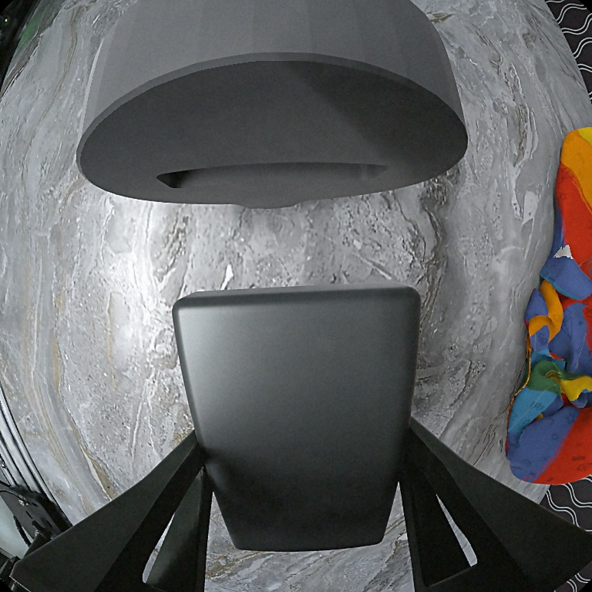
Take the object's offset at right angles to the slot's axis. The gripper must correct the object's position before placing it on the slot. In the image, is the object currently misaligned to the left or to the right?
To the right

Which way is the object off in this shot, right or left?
It's off to the right.

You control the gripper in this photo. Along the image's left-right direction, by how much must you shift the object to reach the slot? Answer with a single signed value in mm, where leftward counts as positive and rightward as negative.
+4.9 mm

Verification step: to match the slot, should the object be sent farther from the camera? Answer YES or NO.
YES

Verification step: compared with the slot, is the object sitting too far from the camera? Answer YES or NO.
NO
